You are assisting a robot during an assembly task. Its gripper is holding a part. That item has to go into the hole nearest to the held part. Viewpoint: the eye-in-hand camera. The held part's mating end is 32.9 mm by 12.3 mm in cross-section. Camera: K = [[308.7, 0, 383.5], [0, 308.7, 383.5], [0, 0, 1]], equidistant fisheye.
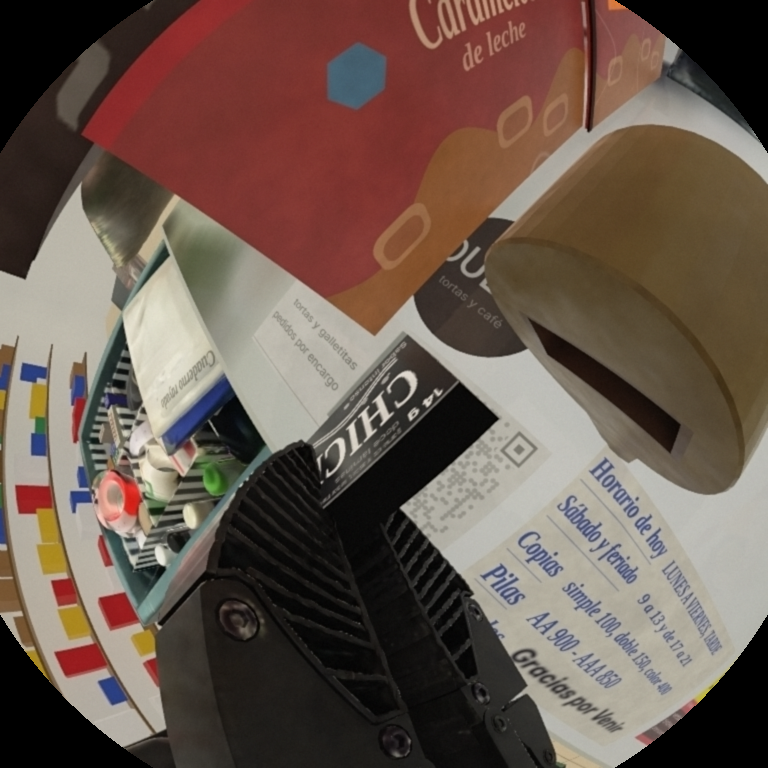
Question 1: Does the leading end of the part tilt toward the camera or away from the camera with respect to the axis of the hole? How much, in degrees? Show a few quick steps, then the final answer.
If it were straight, the part would be seen about 90° from end-on
It's seen about 90° from end-on
Its back end leans 90 - 90 = 0°
=> 0 degrees
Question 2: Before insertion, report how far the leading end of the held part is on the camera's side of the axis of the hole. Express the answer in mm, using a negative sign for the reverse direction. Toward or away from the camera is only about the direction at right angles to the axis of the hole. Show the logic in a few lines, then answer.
Leading end at [448, 366], hole at [601, 380]
Gap along the axis ≈ 17.4 mm
Pushed straight in, it lands at [502, 310]
Its miss has a component of 19.4 px away from the camera
Scale that way ≈ 1.39 px/mm
Offset = 19.4 / 1.39 = 14.0 mm
=> -14.0
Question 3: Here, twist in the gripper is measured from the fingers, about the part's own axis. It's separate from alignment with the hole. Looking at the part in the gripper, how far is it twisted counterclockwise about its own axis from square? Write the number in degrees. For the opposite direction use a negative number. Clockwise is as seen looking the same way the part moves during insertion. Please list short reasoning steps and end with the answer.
Across its leading end, its midline runs from [430, 349] to [465, 383]
Square in the fingers, that would run from [433, 351] to [462, 380]
So it's rolled about 12° counterclockwise
=> +12
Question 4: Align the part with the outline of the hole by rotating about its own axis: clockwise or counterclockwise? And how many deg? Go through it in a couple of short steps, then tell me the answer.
Across its leading end, its midline runs from [430, 349] to [465, 383]
Matched to the hole, that would run from [433, 351] to [462, 380]
So it's rolled about 14° counterclockwise
=> 14 degrees clockwise
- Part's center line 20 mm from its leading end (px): [385, 429]
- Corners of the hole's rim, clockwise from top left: [527, 317], [681, 424], [670, 454], [547, 354]
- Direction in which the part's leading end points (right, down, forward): [0.68, -0.71, -0.18]
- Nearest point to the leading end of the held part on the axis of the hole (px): [533, 454]
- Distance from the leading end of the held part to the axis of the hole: 27.2 mm
